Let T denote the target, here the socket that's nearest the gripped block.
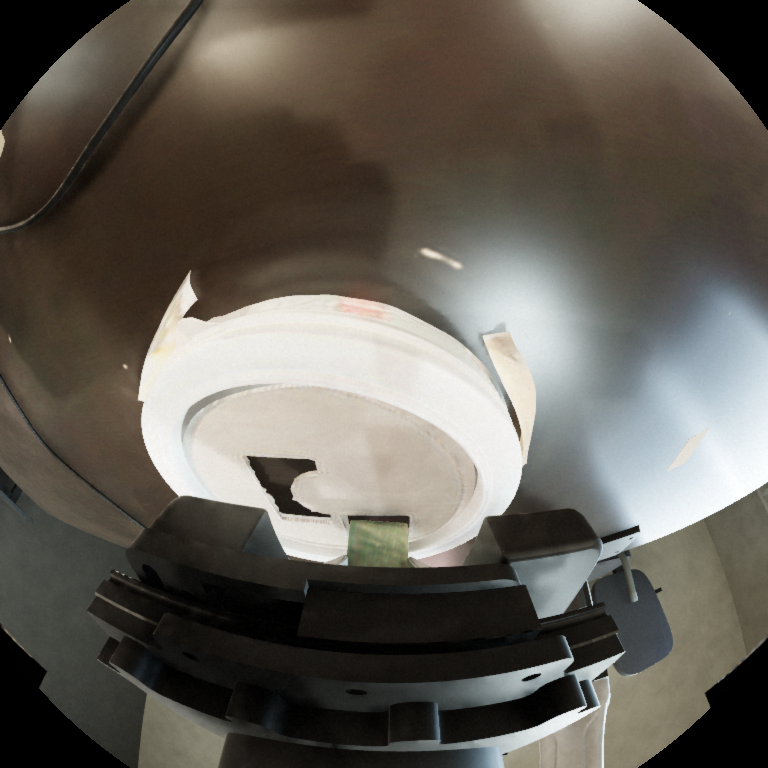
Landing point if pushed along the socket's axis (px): (378,526)
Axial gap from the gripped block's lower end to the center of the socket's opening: 3.4 mm
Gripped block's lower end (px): (377,531)
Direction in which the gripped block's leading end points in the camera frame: [0.03, -0.63, 0.78]

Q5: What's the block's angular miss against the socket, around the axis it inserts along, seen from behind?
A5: 7 degrees clockwise
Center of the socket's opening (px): (377,529)

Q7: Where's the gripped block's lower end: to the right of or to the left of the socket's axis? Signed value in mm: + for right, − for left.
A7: +0.4

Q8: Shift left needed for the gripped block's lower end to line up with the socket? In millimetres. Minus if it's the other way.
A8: +0.4
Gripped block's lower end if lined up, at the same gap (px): (376,534)
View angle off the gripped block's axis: 66°
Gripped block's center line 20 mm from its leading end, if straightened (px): (376,565)
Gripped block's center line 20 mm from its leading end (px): (376,565)
